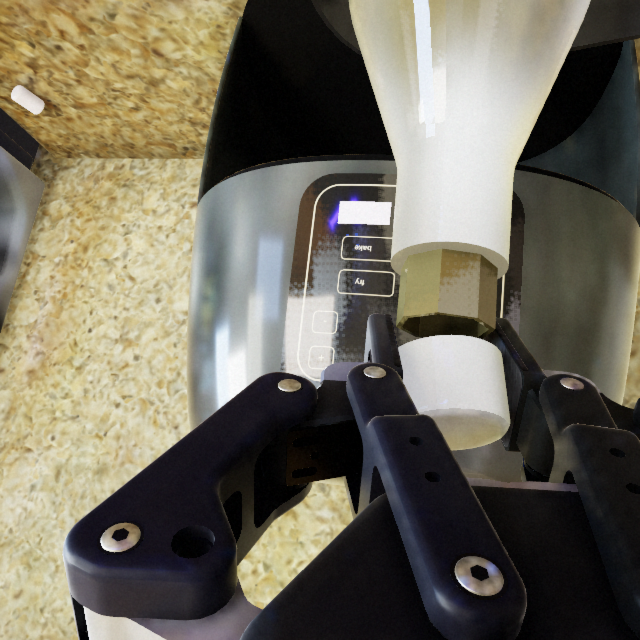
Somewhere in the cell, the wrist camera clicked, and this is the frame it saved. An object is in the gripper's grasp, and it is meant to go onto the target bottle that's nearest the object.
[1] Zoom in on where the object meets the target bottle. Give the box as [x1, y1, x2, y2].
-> [370, 280, 540, 450]
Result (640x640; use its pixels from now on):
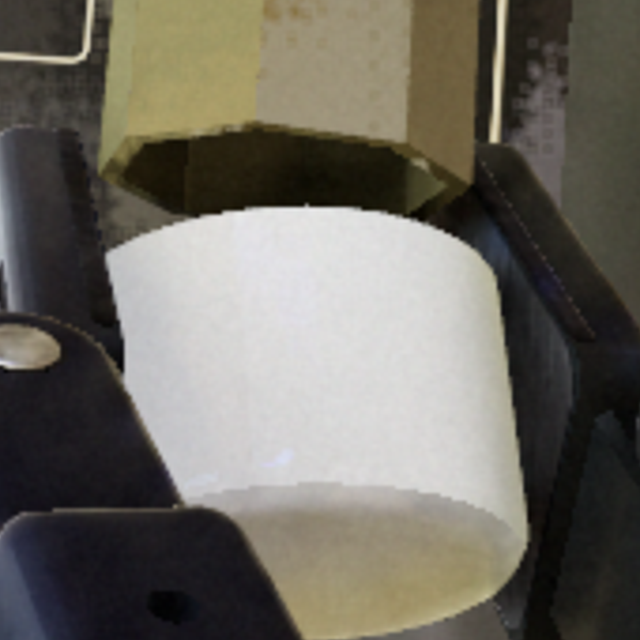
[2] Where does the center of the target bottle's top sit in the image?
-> (280,180)
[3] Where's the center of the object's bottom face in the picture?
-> (275,312)
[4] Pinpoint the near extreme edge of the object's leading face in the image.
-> (274,207)
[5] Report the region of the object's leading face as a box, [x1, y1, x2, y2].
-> [60, 206, 497, 401]
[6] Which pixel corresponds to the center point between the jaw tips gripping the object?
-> (237,239)
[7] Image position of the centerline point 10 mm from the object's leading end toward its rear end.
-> (286,441)
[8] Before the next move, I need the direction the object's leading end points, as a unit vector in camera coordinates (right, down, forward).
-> [0.04, -0.85, 0.52]
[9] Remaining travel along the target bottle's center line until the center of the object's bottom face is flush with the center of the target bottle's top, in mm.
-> 7.1 mm
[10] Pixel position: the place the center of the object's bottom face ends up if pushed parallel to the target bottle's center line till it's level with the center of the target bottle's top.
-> (281,218)
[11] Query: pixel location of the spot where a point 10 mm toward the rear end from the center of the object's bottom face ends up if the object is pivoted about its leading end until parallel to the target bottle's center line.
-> (266,450)
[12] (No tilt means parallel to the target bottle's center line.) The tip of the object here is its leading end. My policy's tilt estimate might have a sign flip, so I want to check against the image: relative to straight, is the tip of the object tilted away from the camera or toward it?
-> The tip is tilted away from the camera.
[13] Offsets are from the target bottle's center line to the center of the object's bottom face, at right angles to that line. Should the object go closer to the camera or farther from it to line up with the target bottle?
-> Closer
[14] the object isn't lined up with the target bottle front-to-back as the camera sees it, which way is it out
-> back, away from the camera
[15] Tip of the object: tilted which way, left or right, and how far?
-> 7.7° to the left
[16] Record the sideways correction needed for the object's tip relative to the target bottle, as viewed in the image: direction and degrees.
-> Right, 7.7°
